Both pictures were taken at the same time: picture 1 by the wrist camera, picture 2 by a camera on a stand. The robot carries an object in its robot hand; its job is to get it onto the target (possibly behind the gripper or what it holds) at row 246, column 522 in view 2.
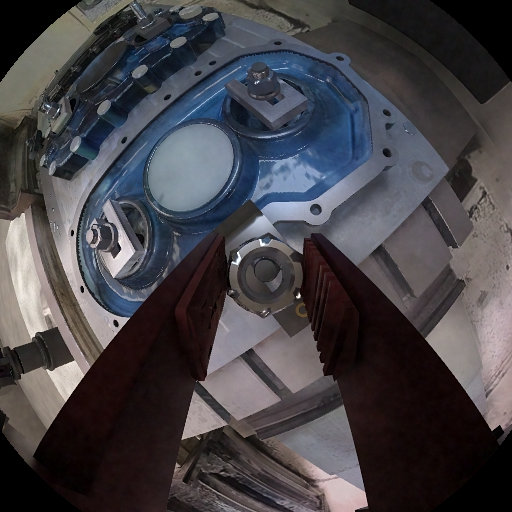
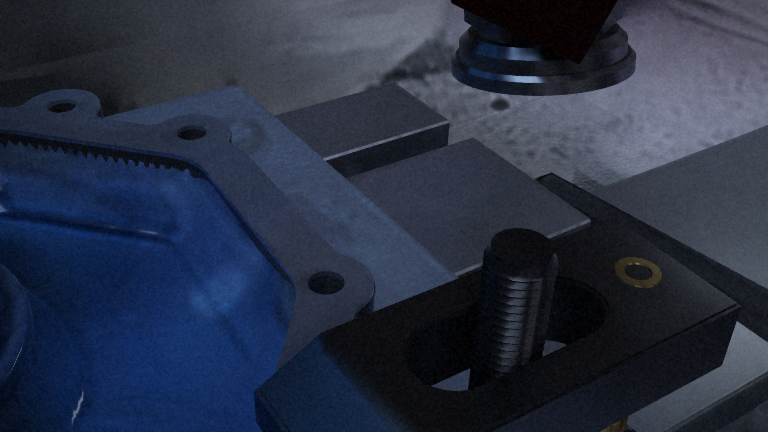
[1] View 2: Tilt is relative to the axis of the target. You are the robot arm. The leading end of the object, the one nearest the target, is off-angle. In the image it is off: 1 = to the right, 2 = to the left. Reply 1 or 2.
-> 1
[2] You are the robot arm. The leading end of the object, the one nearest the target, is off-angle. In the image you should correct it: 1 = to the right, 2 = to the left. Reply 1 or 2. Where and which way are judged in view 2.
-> 2
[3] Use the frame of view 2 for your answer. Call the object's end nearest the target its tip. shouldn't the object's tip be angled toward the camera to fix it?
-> no
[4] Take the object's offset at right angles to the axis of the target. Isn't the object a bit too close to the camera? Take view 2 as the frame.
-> No
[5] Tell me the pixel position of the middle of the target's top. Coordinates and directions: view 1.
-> (265, 270)
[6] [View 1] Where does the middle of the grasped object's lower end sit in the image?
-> (264, 275)
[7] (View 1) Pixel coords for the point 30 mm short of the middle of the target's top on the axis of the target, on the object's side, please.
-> (257, 275)
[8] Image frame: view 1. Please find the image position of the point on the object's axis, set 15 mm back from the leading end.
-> (265, 275)
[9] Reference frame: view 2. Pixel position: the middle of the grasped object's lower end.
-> (542, 67)
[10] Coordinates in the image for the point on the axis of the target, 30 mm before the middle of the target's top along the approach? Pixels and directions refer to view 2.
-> (542, 110)
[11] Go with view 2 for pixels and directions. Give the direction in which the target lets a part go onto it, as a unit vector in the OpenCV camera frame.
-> [-0.03, 0.82, 0.57]
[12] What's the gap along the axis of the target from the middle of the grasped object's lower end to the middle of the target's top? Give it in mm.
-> 36.6 mm
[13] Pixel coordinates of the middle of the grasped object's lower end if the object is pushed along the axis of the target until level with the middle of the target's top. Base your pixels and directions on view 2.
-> (518, 234)
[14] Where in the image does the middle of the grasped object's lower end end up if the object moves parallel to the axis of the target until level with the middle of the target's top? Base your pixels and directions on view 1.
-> (271, 269)
